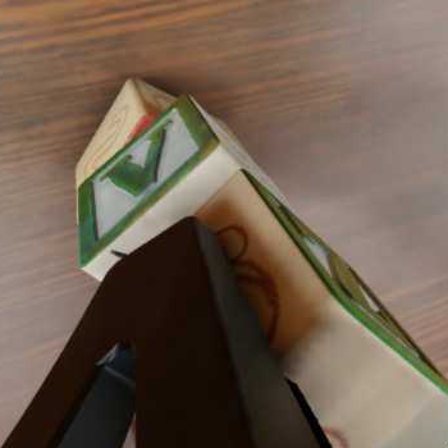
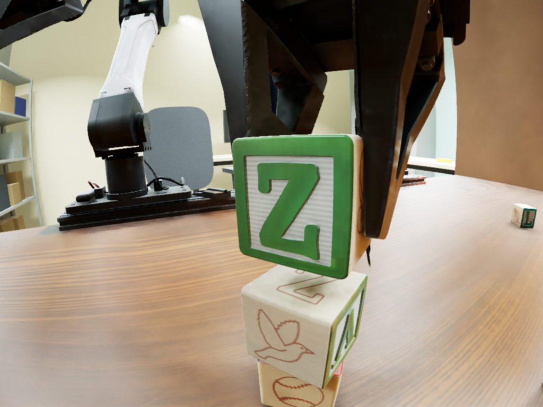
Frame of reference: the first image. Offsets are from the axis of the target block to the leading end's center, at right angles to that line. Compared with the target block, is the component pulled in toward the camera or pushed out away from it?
Pulled in

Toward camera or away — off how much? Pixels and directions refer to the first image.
2.5 mm toward the camera.

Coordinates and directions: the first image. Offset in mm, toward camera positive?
2.5 mm

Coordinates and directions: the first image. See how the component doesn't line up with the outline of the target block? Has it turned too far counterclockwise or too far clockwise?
counterclockwise
